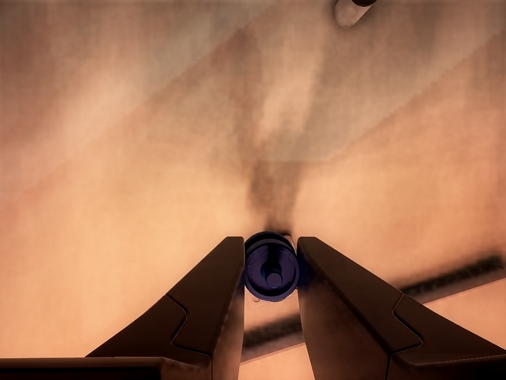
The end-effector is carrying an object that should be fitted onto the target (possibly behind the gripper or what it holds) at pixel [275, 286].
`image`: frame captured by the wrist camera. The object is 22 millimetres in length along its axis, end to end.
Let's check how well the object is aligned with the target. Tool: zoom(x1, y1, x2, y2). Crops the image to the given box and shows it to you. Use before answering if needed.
zoom(170, 180, 330, 340)
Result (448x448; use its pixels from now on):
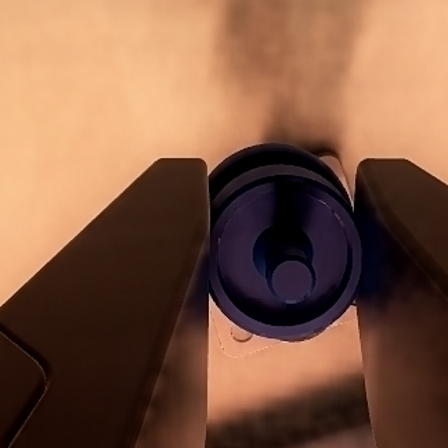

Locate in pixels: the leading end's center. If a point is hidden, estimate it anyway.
(271, 221)

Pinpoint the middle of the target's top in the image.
(294, 298)

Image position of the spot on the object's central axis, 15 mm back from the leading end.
(284, 259)

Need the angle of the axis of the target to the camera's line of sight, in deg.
17

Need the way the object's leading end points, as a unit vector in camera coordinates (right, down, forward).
[-0.04, -0.05, 1.00]

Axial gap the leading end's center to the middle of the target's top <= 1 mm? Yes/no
yes

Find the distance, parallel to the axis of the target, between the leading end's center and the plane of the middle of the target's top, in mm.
0.7 mm

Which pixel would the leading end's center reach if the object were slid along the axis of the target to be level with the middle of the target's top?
(271, 219)

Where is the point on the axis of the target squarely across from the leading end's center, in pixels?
(295, 300)

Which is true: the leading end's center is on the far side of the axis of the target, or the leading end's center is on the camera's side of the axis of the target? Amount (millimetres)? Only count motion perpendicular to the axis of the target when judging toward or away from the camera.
7.6 mm to the camera's side

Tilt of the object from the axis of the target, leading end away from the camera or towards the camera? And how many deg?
1° away

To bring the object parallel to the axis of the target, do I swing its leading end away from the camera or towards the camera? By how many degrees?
1° towards
